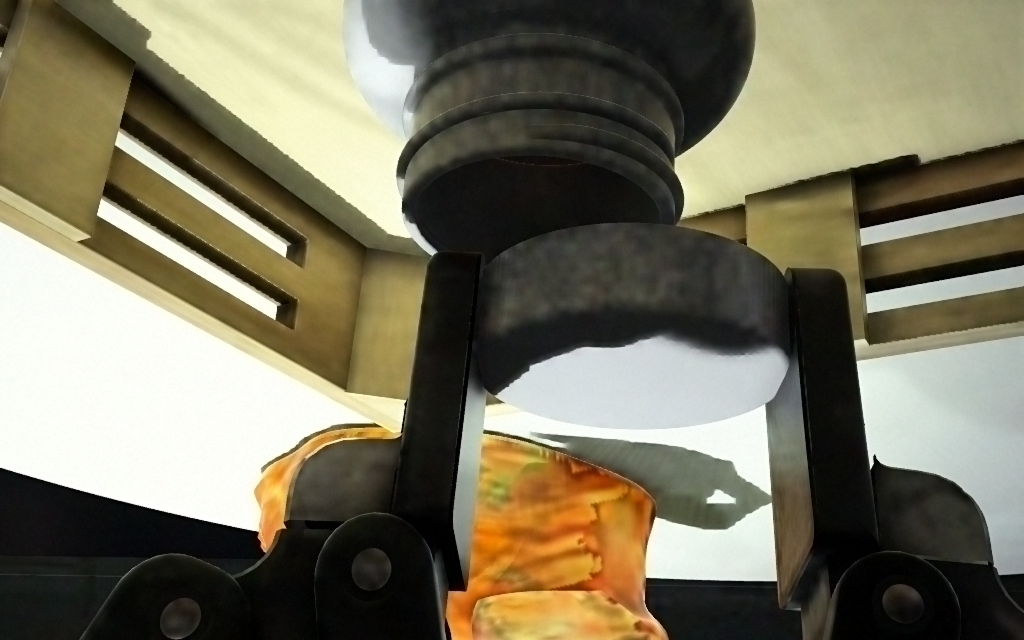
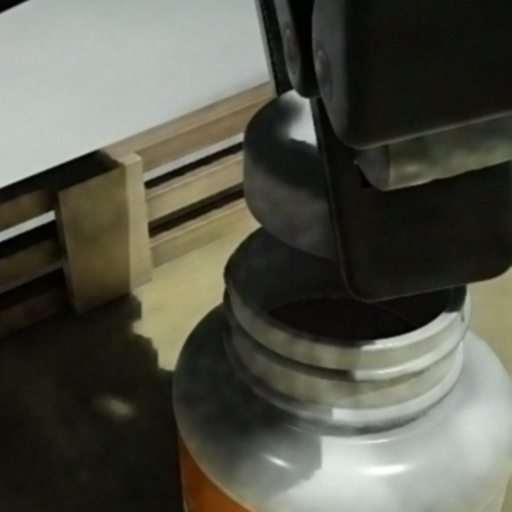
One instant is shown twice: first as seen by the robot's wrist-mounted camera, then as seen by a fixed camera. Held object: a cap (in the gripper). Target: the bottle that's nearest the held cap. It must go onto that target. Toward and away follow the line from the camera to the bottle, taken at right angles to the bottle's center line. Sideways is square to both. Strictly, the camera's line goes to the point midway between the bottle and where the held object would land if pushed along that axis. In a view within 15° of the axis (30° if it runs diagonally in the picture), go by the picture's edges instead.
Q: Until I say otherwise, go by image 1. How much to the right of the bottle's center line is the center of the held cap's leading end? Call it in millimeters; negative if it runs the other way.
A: 12.4
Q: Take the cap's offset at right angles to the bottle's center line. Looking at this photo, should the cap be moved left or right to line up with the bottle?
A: It should be moved left.
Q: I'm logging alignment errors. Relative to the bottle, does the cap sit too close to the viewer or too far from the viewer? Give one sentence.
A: It sits too far from the viewer.
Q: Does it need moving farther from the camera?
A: No.
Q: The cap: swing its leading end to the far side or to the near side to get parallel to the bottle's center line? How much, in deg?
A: far side, 0.2 degrees
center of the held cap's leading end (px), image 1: (630, 300)
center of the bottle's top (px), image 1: (537, 225)
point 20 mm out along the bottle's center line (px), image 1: (529, 369)
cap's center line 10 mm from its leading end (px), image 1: (629, 370)
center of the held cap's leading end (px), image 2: (370, 189)
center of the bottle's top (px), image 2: (342, 270)
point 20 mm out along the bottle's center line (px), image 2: (349, 166)
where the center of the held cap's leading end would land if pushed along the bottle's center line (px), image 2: (367, 220)
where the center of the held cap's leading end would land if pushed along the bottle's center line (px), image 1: (630, 256)
